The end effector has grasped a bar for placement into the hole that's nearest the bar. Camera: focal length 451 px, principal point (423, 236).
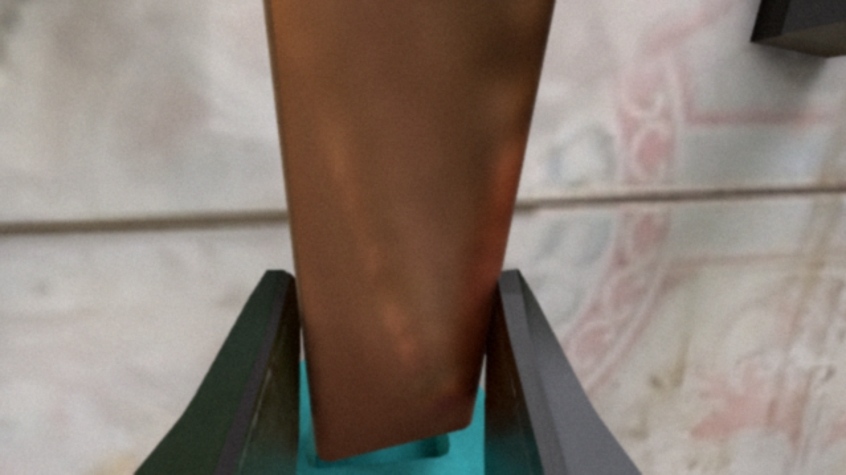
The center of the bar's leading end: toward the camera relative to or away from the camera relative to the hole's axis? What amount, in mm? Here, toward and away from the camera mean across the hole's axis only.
Toward, 7 mm
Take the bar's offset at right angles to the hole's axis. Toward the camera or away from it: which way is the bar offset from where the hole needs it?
Toward
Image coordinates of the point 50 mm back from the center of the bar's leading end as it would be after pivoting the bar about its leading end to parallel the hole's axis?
(392, 224)
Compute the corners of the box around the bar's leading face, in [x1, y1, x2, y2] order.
[307, 354, 476, 465]
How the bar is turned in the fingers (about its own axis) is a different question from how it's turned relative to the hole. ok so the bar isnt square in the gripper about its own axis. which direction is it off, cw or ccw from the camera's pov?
ccw
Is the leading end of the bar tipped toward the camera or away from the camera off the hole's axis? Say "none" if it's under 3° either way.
none
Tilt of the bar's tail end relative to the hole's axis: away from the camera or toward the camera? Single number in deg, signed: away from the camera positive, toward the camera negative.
-1
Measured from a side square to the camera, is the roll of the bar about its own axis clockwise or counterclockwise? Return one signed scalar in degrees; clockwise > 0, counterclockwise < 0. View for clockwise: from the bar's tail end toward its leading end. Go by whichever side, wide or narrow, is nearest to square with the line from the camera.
-15
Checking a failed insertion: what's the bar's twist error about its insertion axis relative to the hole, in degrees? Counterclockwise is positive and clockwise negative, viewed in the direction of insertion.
10°
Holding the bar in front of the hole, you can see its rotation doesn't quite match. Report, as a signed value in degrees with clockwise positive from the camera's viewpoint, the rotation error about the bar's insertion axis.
-10 degrees
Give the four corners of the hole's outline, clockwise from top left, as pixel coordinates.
(311, 391), (438, 382), (452, 455), (304, 469)
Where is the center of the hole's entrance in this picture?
(377, 421)
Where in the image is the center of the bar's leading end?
(389, 402)
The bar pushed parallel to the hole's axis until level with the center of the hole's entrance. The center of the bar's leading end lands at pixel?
(388, 444)
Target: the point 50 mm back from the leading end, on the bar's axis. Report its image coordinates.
(395, 226)
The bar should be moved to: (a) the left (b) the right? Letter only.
a
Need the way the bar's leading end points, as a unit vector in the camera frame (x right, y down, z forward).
[-0.07, 0.83, 0.55]
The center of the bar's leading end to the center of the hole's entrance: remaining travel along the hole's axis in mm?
17 mm
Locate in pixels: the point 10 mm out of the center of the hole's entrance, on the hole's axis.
(377, 398)
